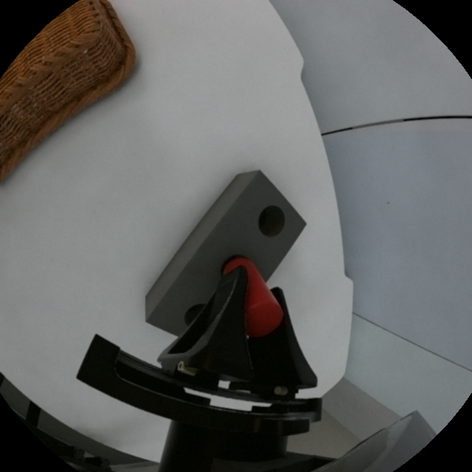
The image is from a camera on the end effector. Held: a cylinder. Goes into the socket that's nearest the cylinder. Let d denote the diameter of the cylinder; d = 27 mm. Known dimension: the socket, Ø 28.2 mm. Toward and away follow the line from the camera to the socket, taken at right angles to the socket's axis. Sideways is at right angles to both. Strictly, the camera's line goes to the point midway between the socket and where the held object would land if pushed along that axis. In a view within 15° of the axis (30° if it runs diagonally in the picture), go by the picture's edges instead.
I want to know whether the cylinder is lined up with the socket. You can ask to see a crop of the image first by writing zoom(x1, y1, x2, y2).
zoom(190, 230, 330, 370)
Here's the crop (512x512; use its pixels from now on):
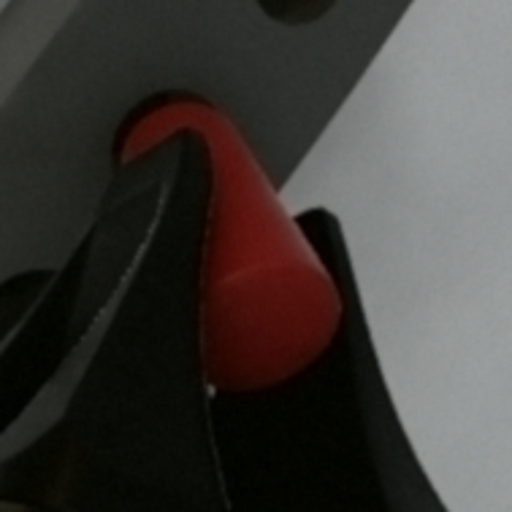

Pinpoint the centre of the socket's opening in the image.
[168, 147]

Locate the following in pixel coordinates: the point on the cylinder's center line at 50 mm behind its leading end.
[243, 295]

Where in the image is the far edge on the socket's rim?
[206, 179]

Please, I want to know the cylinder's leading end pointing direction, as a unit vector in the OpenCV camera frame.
[-0.19, -0.30, 0.94]

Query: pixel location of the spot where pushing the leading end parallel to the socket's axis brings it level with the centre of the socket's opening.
[170, 147]

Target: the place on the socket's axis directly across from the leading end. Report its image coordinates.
[178, 155]

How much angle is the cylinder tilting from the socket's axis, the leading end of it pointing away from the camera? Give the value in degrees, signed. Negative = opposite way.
5

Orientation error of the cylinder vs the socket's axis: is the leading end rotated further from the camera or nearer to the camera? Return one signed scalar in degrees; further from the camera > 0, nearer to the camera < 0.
5
